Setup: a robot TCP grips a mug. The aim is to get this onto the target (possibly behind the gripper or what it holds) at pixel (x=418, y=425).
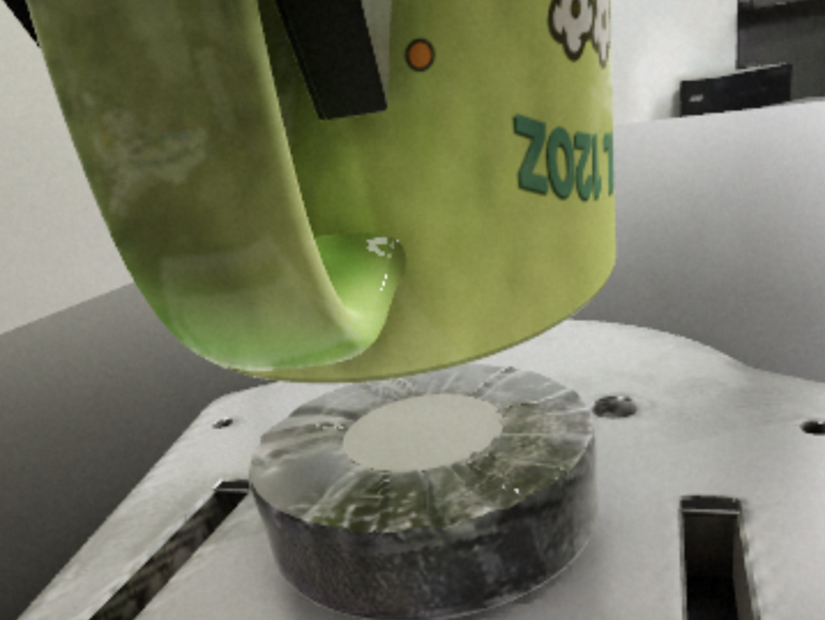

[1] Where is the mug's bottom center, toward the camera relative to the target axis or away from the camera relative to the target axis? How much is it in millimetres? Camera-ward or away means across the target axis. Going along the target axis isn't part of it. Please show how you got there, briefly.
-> Bottom at (396, 272), target at (418, 425)
Gap along the axis ≈ 31.0 mm
Pushed straight on, it lands at (419, 408)
Its miss has a component of 17.1 px away from the camera
Scale that way ≈ 2.04 px/mm
Offset = 17.1 / 2.04 = 8.4 mm
=> 8.4 mm away
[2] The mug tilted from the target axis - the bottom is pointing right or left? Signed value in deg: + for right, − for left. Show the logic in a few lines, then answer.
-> Bottom at (396, 272)
20 mm back along its center line: (378, 174)
If it were straight, that would be at (379, 171)
The difference has a component of 1.1 px left
At about 5.27 px/mm, that's 1.1 / 5.27 = 0.2 mm
Its rear end leans asin(0.2 / 20) = 1° that way, so its bottom points right
=> 1
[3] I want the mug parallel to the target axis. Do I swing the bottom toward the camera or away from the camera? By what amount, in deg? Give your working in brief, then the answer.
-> If it were straight, the mug would be seen about 76° from end-on
It's seen about 68° from end-on
Its rear end leans 76 - 68 = 8° toward the camera, so its bottom points away from the camera
=> 8 deg toward
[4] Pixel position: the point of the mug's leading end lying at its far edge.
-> (384, 209)
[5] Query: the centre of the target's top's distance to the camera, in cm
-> 14.6 cm
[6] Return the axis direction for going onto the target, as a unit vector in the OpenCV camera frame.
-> [0.15, 0.91, 0.39]
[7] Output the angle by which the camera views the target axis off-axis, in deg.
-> 63
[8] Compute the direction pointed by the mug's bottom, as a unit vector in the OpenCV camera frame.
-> [0.15, 0.84, 0.52]
